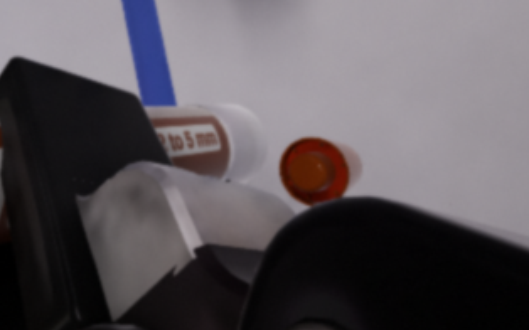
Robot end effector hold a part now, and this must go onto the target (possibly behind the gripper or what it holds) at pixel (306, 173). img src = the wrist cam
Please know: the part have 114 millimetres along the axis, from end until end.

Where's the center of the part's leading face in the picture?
(230,143)

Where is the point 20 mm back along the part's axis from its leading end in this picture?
(183,149)

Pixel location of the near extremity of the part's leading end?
(267,136)

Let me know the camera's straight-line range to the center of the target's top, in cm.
15.4 cm

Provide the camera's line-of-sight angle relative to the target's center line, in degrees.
19 degrees

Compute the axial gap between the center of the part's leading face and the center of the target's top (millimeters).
32.9 mm

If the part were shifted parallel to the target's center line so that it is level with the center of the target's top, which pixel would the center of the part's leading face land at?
(284,139)

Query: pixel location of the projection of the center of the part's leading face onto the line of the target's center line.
(254,185)

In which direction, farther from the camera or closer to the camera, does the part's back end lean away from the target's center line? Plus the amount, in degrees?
farther, 2 degrees

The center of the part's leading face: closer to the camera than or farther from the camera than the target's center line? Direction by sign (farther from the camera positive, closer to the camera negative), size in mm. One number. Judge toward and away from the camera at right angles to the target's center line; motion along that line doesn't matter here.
3.8

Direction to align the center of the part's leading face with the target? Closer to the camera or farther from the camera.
closer

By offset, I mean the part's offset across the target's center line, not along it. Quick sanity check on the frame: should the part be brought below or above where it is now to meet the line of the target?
Below

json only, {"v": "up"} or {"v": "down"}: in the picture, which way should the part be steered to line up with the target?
{"v": "down"}
